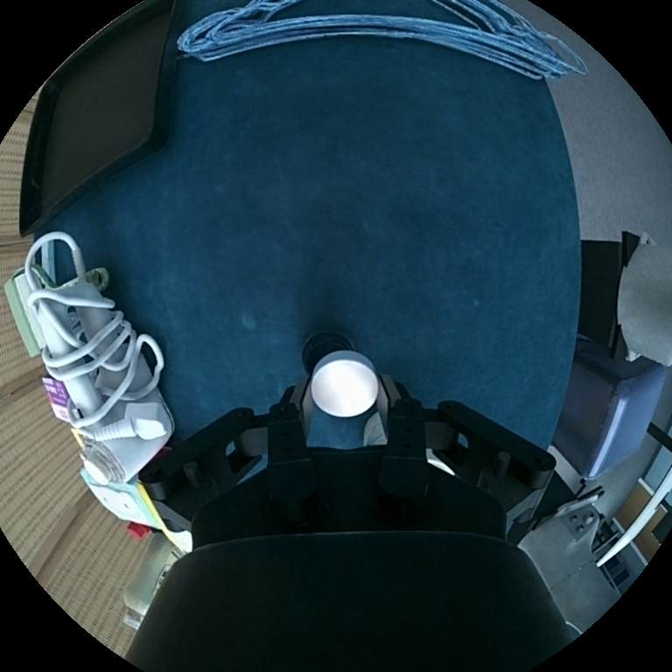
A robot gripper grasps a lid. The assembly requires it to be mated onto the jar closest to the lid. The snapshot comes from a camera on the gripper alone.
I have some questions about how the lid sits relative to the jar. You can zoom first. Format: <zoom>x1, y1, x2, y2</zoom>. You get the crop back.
<zoom>280, 320, 420, 460</zoom>
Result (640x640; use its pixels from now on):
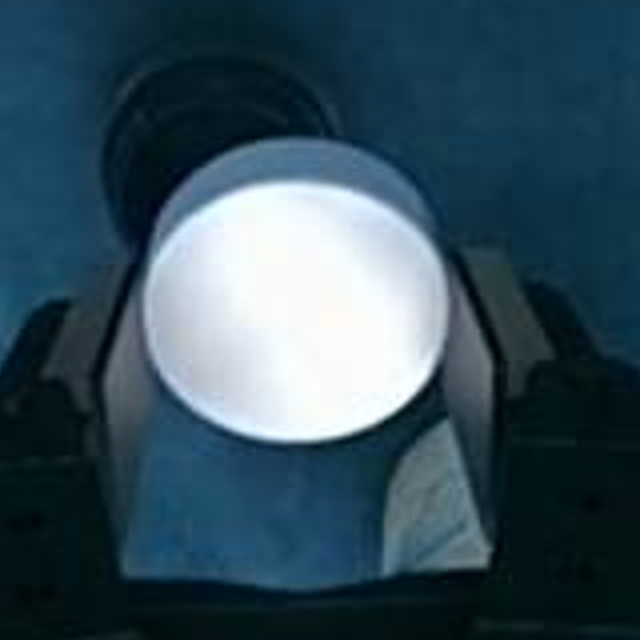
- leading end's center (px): (295, 272)
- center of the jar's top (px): (217, 199)
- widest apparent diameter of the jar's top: 222 px
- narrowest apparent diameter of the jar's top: 202 px
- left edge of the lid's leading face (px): (148, 264)
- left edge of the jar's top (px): (106, 192)
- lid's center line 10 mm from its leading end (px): (296, 311)
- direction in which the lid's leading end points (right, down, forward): [0.01, -0.35, 0.94]
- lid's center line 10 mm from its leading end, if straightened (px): (296, 306)
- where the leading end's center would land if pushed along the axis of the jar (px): (293, 180)

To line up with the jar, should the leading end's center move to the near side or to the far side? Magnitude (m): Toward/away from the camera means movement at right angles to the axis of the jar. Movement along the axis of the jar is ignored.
0.004 m to the far side

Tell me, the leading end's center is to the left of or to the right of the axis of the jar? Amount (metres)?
0.012 m right

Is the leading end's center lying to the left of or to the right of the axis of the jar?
right
